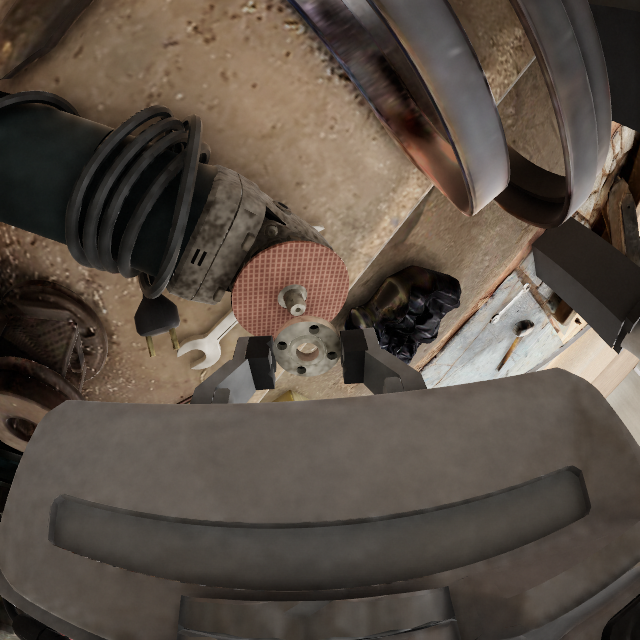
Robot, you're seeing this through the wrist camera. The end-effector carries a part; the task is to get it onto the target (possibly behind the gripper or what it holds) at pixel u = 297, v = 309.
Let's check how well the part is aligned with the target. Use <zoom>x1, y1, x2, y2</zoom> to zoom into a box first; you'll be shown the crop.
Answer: <zoom>240, 280, 350, 390</zoom>
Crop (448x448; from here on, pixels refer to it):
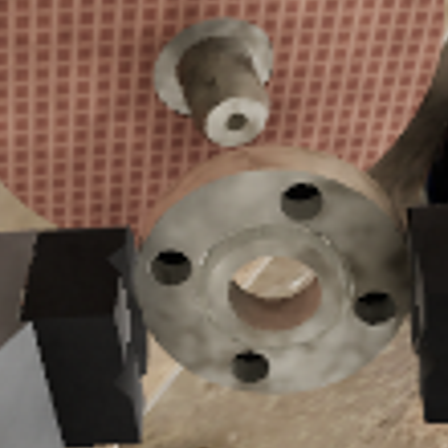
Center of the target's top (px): (236, 122)
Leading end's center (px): (273, 262)
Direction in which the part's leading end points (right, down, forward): [-0.04, -0.51, 0.86]
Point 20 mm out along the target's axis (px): (282, 234)
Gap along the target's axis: 21.7 mm
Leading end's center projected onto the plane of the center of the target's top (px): (224, 138)
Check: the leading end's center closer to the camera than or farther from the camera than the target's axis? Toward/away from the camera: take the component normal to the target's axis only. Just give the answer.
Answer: Farther
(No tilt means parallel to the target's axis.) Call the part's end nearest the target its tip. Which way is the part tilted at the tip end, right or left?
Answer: Right
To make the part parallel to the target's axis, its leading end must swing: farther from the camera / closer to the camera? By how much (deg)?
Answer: Closer, 15°
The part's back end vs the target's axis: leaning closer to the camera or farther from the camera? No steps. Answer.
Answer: Closer
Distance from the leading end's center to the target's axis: 2.7 mm
